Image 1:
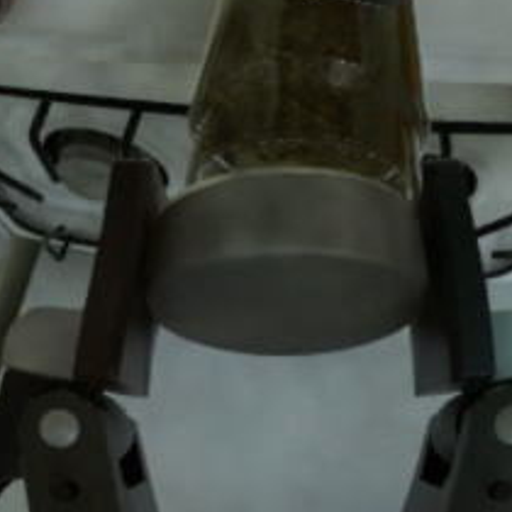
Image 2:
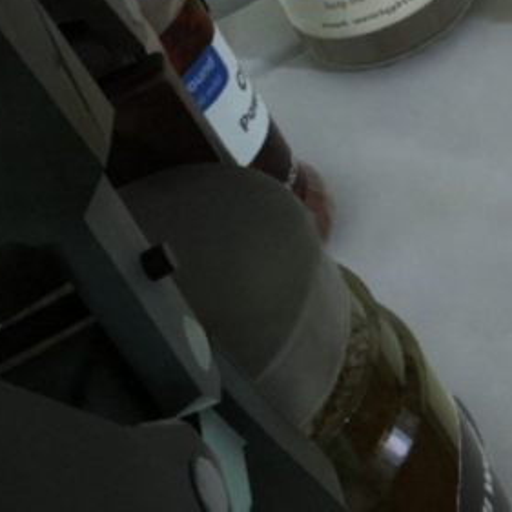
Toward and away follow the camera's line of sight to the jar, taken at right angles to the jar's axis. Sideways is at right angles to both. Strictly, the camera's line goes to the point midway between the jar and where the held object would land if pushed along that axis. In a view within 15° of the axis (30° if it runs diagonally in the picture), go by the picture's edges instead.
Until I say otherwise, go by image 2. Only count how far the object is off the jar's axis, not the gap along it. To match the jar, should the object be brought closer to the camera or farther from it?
Closer
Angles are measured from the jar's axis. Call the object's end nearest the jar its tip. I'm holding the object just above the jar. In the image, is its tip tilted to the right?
No
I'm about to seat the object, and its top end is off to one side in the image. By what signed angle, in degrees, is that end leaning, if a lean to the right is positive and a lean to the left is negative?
3°
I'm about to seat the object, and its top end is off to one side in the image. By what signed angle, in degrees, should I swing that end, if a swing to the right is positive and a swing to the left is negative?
-3°
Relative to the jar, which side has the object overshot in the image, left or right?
Left
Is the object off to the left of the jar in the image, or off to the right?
It's off to the left.
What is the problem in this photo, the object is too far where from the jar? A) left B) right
A
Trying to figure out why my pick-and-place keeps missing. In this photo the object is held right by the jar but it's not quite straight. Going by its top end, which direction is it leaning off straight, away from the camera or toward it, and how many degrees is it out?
Toward the camera, 7°
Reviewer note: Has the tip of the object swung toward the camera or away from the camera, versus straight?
The tip has swung 7° away from the camera.
